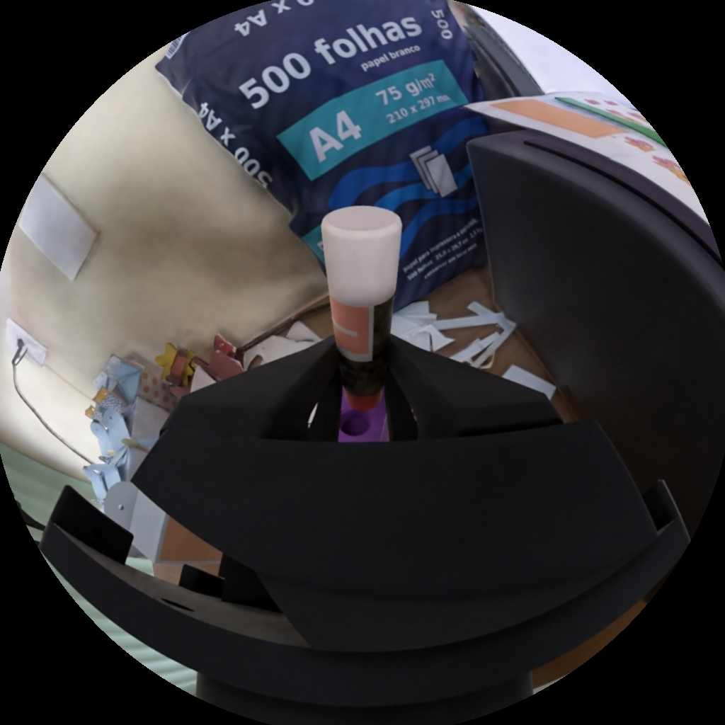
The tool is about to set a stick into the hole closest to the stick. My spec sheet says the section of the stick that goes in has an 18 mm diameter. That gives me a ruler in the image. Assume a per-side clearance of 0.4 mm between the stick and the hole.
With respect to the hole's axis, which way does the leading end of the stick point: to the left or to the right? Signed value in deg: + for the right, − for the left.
-1

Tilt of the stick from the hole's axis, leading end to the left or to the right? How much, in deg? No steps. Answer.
Left, 1°

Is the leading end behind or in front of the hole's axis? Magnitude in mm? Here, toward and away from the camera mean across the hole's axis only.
Behind, 1.8 mm

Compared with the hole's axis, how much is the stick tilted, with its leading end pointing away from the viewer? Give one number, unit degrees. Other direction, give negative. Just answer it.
-4

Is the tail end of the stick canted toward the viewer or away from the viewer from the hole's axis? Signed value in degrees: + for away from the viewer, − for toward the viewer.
4

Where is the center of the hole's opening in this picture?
(354, 420)

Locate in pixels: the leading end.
(363, 395)

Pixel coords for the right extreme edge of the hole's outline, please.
(371, 418)

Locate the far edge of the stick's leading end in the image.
(361, 379)

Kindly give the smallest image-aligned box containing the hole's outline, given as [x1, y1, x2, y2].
[337, 404, 371, 436]

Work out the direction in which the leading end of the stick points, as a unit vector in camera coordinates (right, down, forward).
[0.01, 0.58, 0.81]

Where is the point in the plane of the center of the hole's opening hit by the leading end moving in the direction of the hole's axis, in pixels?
(364, 416)

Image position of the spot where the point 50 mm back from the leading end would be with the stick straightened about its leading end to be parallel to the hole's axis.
(361, 324)

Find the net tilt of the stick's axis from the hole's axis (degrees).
4°
